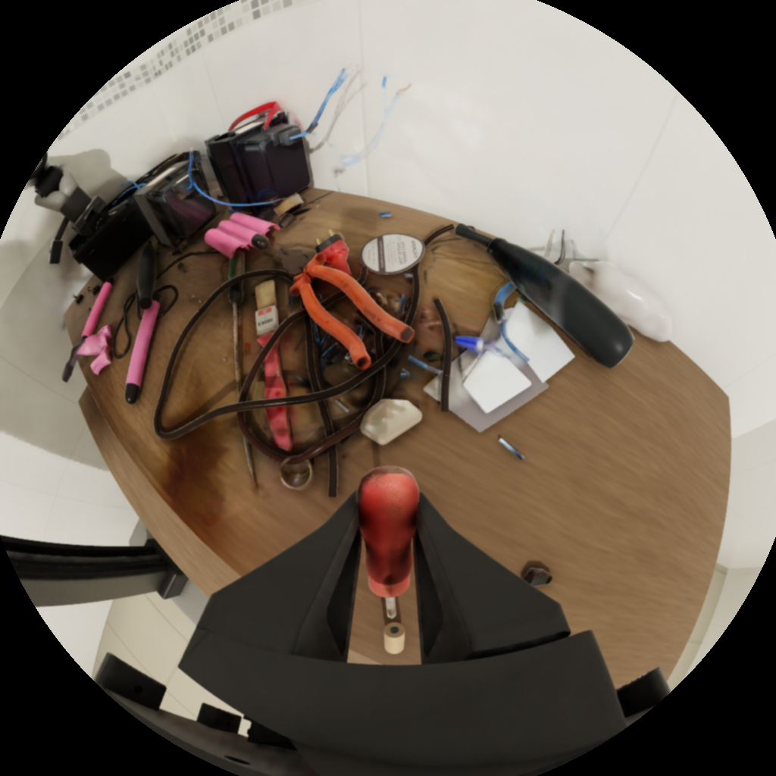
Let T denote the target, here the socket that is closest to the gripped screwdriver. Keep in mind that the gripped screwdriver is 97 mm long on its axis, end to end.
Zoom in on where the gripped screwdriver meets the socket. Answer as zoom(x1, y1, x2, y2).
zoom(340, 570, 440, 670)
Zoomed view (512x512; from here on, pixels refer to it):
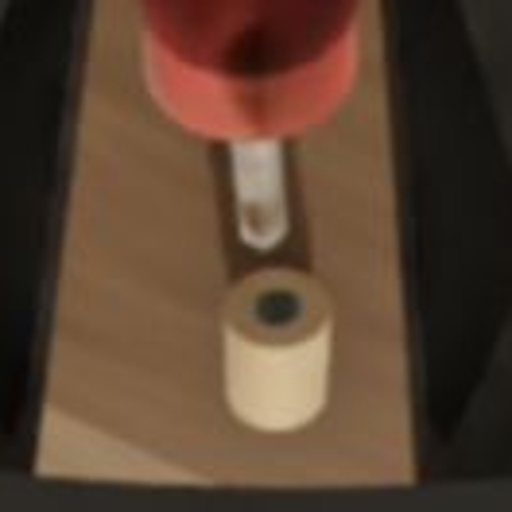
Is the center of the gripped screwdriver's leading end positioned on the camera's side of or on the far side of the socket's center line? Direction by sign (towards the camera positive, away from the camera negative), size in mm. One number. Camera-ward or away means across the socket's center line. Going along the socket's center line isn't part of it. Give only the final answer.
+5
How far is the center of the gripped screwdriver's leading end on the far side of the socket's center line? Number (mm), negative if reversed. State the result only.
-5
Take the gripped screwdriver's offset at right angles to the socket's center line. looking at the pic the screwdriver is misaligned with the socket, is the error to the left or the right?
to the left
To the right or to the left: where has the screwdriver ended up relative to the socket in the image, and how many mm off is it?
To the left, 1 mm
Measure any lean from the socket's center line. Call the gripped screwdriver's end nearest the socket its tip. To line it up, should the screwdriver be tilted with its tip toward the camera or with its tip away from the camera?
Tilt it 4.0° with its tip toward the camera.
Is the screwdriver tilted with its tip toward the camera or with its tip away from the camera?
It's tilted 4.0° with its tip away from the camera.
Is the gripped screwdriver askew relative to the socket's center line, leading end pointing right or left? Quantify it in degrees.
right, 0.6°
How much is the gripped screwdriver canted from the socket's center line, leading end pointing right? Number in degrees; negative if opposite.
+0.6
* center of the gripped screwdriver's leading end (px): (264, 243)
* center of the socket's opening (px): (277, 307)
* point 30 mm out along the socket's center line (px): (279, 174)
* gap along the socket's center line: 24 mm
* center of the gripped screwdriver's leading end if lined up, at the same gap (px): (278, 204)
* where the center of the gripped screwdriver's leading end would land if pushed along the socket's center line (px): (264, 344)
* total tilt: 4.0°
